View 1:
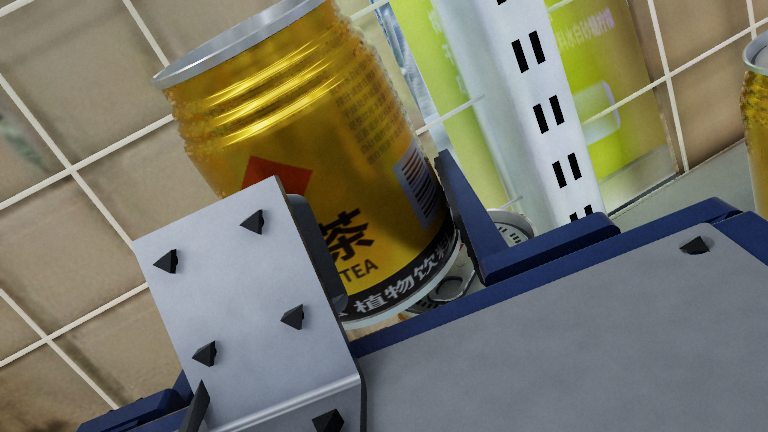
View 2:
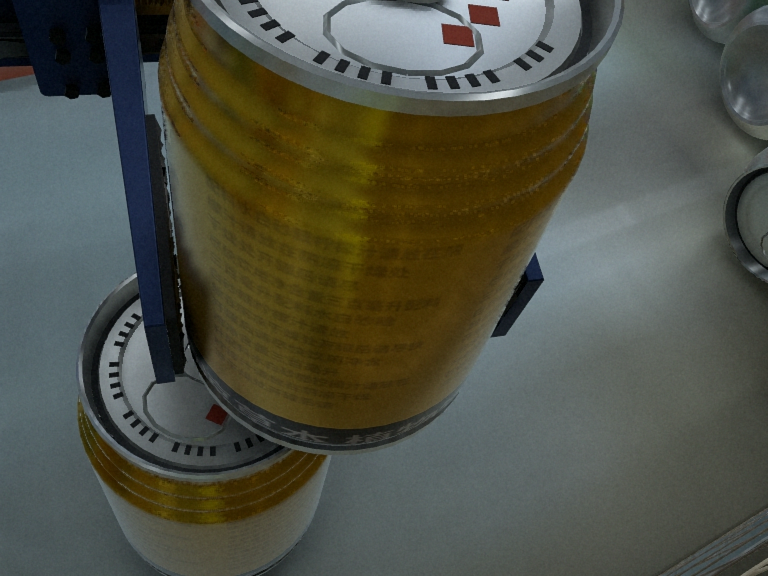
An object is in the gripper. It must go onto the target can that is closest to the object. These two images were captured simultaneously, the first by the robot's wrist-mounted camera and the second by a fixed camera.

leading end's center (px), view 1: (377, 263)
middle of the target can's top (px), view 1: (457, 255)
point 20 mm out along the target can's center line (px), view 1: (436, 211)
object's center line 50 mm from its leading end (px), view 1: (310, 148)
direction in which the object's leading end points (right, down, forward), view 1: [0.43, 0.78, 0.46]
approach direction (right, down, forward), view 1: [0.42, 0.80, 0.43]
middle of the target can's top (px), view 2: (211, 353)
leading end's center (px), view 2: (334, 320)
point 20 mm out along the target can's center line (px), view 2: (208, 307)
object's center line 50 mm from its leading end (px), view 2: (363, 166)
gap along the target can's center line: 0.98 cm
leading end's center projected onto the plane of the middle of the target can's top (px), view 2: (330, 341)
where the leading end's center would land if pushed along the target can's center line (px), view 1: (388, 282)

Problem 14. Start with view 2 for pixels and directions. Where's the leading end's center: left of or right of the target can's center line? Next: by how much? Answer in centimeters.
right, 2.71 cm

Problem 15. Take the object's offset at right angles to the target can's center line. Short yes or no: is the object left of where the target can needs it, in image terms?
No

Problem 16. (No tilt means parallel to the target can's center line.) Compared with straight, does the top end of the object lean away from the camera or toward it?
away

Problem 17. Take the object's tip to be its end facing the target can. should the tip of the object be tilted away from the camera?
yes

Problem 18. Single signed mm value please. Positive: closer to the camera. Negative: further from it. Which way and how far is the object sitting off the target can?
-5.0
